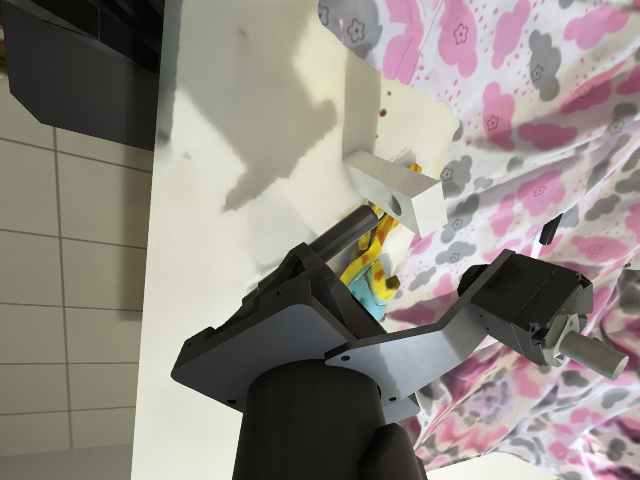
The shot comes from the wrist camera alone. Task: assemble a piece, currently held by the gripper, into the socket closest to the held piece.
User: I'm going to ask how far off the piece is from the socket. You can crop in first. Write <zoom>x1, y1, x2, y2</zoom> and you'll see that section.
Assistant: <zoom>310, 150, 440, 280</zoom>
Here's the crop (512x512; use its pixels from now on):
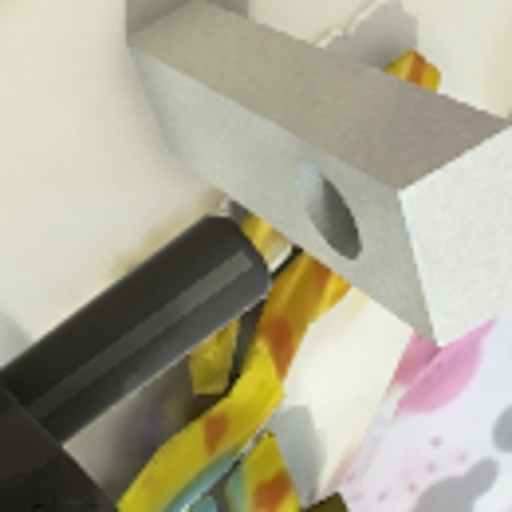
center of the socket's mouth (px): (327, 212)
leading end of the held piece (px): (248, 245)
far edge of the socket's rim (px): (311, 221)
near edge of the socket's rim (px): (345, 201)
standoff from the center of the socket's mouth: 16.3 mm
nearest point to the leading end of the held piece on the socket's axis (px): (253, 255)
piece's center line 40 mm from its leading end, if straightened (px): (63, 354)
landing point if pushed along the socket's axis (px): (323, 201)
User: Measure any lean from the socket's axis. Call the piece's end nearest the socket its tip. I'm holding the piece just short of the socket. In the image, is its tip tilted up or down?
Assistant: Up
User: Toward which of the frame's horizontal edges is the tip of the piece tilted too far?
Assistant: Toward the top edge
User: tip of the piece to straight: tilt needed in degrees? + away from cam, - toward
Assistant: +8.0°
